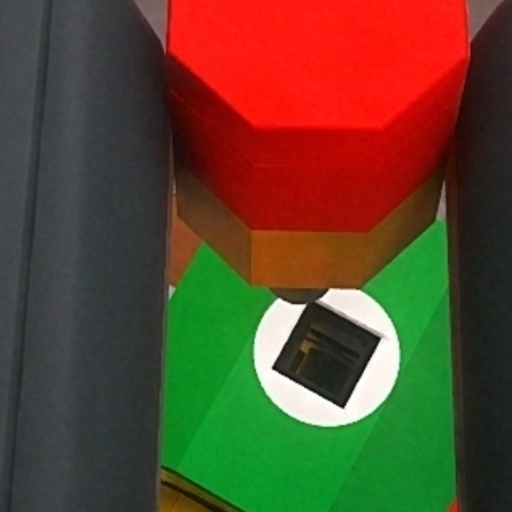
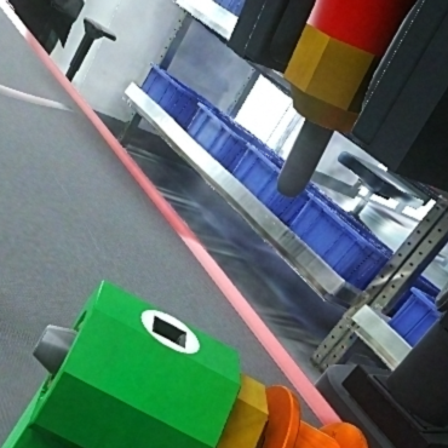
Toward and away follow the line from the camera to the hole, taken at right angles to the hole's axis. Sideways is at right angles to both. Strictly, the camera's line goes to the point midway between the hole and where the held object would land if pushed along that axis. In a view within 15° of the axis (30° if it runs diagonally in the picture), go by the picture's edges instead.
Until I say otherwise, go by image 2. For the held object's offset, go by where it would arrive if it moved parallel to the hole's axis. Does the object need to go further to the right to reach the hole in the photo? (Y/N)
N

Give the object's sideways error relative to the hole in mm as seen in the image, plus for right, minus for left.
+3.6 mm

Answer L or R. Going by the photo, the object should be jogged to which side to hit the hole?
L

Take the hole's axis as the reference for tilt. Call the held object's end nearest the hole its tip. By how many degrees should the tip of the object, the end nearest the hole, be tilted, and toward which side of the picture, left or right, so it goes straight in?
8° to the left

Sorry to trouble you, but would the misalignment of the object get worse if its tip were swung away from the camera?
Yes

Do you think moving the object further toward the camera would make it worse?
Yes

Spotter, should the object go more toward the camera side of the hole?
No
